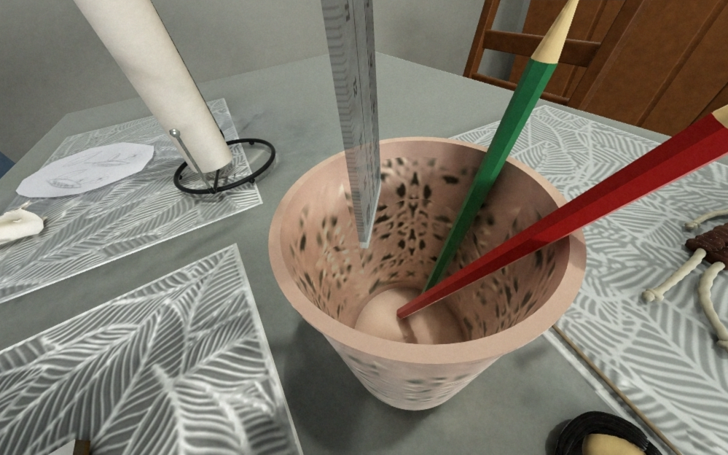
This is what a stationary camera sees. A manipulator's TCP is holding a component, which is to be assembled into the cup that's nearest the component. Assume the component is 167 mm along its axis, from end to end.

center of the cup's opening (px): (412, 204)
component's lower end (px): (372, 214)
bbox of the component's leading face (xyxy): [360, 186, 381, 251]
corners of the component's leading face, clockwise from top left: (376, 186), (381, 186), (367, 251), (360, 251)
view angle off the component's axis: 46°
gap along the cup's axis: 0.17 cm
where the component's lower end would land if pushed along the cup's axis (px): (372, 218)
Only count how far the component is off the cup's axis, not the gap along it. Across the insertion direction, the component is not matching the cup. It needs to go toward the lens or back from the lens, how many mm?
Back from the lens, 5.8 mm.
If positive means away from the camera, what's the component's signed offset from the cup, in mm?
-5.8 mm
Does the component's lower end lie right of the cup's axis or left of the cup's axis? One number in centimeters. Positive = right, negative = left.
-1.28
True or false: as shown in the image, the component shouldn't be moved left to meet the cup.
True
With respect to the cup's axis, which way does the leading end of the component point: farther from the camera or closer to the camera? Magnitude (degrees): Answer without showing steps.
0°
